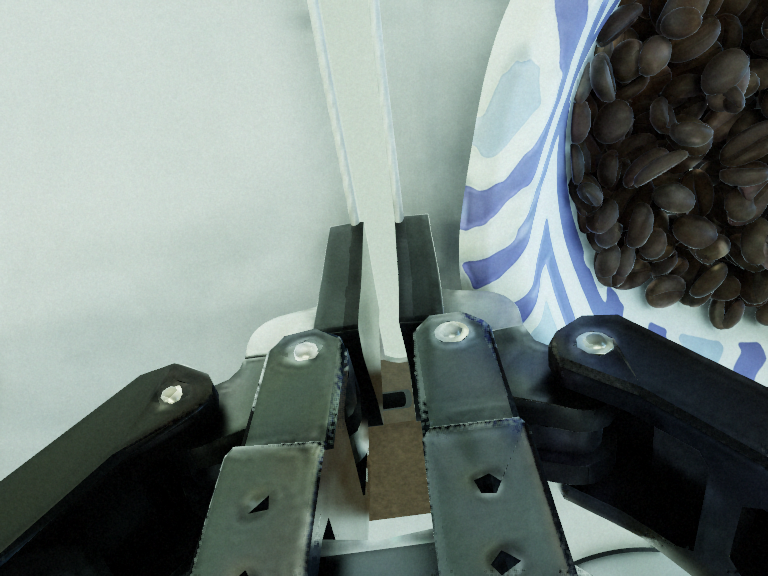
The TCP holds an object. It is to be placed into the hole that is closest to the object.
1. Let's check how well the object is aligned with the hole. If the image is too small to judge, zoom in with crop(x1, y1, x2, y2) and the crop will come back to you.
crop(310, 190, 560, 440)
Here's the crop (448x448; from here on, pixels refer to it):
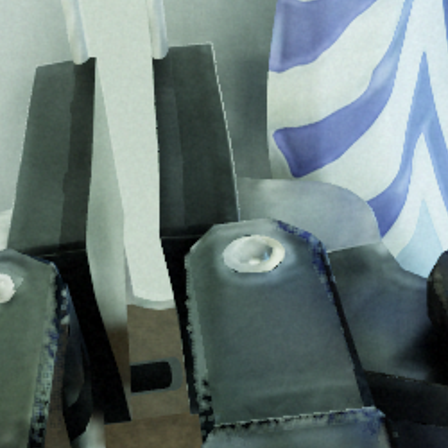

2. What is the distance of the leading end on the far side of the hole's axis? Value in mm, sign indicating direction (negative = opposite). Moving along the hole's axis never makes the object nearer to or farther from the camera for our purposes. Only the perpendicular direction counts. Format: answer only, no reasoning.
4.0

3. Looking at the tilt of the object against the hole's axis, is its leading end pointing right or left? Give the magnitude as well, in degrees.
1 degree left

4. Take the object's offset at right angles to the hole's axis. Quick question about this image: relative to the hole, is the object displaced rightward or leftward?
It's displaced rightward.

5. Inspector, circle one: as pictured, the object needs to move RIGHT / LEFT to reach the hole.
Left

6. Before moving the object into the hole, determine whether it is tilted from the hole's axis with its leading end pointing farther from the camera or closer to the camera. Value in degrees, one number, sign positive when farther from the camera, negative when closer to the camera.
0

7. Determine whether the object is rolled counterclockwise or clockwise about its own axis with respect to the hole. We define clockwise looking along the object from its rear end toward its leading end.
Clockwise

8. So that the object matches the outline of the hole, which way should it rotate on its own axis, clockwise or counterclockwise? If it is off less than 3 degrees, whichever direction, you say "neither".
Counterclockwise
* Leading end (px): [160, 305]
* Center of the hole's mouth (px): [125, 380]
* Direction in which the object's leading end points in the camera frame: [0.13, 0.82, 0.55]
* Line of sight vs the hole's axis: 47 degrees
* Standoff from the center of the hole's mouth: 7.7 mm
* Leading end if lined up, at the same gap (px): [116, 335]
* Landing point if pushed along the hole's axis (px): [168, 349]
